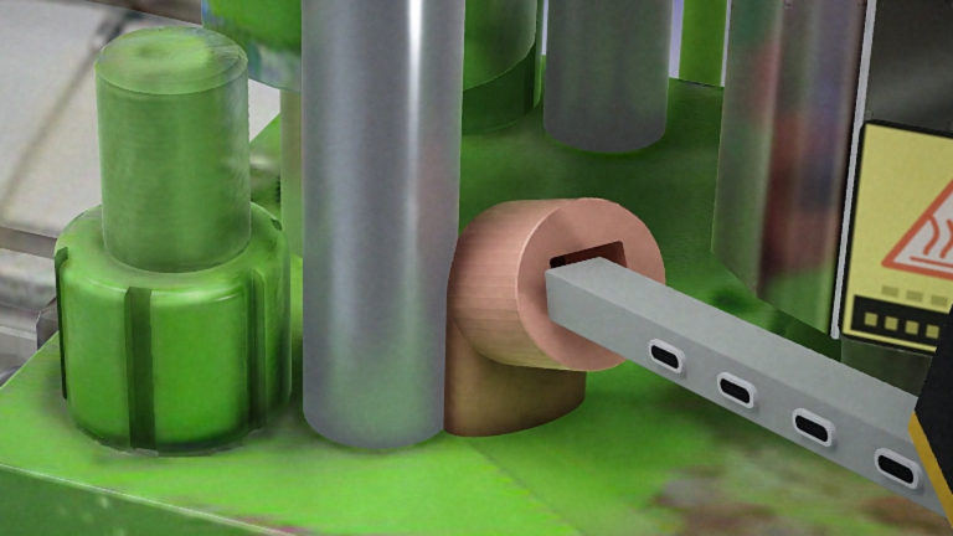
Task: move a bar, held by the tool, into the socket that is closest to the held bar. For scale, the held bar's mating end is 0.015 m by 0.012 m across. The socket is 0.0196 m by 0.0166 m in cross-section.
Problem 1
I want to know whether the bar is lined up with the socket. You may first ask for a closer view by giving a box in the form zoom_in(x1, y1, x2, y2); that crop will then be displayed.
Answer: zoom_in(450, 150, 730, 430)
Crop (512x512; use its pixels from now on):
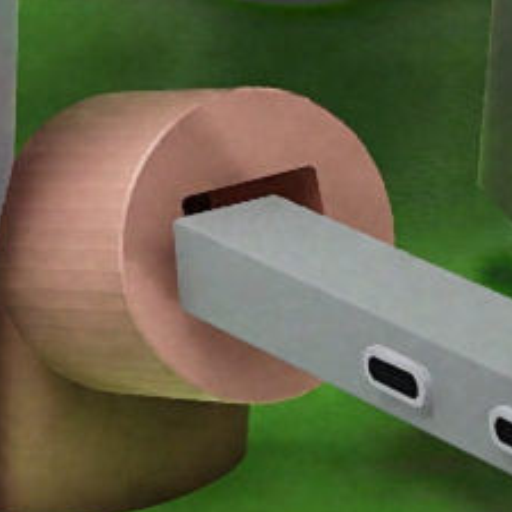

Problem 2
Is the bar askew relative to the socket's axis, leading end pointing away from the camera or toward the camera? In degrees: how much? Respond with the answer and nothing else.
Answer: toward, 2°

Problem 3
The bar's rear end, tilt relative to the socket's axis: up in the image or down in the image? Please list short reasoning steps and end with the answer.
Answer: Leading end at [227, 251]
50 mm back along its center line: [448, 355]
If it were straight, that would be at [443, 257]
The difference has a component of 97.7 px down in the image
At about 8.75 px/mm, that's 97.7 / 8.75 = 11.2 mm
Its rear end leans asin(11.2 / 50) = 13° that way, so its leading end points up in the image
=> down

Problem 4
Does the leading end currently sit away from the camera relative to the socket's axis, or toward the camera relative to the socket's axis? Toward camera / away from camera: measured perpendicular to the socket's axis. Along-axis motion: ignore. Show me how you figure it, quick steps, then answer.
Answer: Leading end at [227, 251], socket at [260, 245]
Gap along the axis ≈ 2.2 mm
Pushed straight in, it lands at [218, 251]
Its miss has a component of 42.4 px toward the camera
Scale that way ≈ 7.03 px/mm
Offset = 42.4 / 7.03 = 6.0 mm
=> toward

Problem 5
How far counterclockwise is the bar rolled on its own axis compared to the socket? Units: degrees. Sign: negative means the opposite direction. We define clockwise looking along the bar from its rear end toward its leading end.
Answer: 0

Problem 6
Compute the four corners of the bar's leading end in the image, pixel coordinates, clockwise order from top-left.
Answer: [170, 218], [275, 192], [282, 283], [178, 310]

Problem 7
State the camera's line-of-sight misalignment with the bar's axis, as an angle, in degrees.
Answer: 34°

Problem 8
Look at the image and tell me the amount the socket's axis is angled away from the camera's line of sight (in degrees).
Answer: 30°

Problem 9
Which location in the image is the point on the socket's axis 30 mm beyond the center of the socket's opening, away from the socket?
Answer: [386, 249]
